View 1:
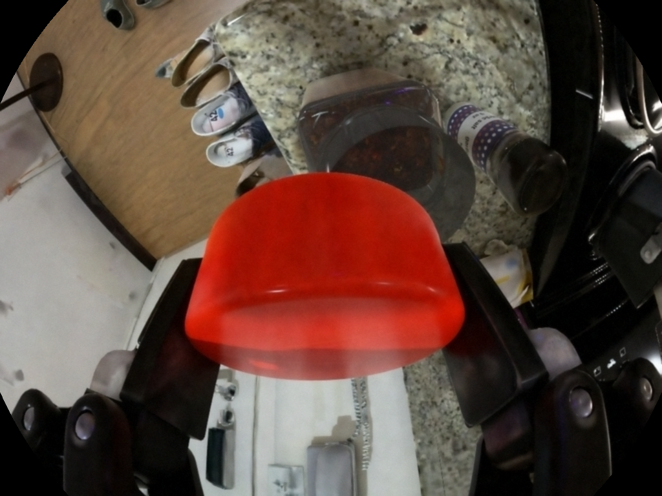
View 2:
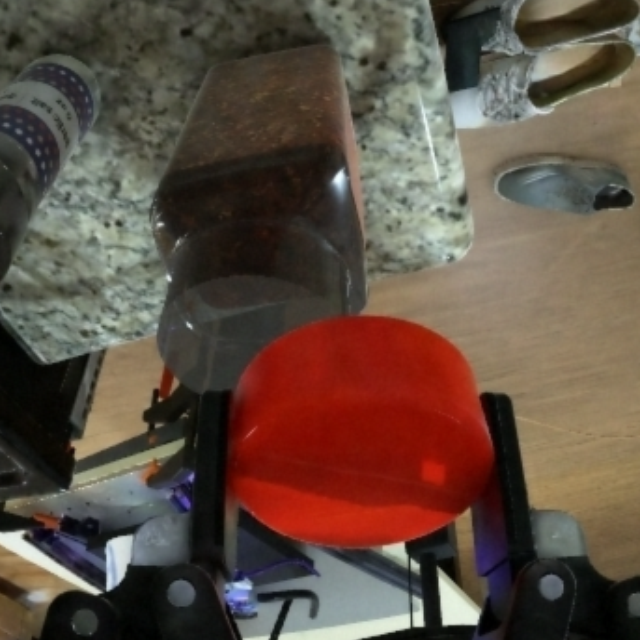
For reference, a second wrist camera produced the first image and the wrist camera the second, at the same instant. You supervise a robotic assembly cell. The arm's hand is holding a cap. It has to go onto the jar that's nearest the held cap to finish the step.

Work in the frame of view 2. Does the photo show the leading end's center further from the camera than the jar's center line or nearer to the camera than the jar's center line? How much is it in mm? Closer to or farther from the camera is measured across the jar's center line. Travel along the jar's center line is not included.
nearer, 3.4 mm

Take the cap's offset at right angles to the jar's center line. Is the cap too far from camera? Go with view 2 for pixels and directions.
No

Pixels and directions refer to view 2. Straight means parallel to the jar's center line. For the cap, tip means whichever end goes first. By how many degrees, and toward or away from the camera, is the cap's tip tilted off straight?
6 degrees, away from the camera.

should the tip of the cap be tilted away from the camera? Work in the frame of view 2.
no

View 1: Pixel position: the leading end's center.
(323, 269)

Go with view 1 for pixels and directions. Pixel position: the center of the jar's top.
(404, 206)

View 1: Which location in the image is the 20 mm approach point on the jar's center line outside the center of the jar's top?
(425, 253)

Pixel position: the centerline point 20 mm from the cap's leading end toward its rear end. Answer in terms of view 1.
(327, 349)

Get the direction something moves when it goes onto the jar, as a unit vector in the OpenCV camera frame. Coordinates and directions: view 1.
[-0.05, -0.69, 0.72]

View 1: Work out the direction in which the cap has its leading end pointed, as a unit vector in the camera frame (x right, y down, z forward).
[-0.05, -0.76, 0.65]

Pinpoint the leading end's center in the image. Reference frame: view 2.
(356, 406)

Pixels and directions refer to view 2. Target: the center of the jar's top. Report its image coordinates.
(253, 350)

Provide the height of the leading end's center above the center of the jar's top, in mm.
19.8 mm

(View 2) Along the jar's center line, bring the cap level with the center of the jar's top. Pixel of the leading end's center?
(353, 344)

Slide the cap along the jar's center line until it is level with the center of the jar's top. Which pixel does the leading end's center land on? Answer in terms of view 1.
(321, 219)
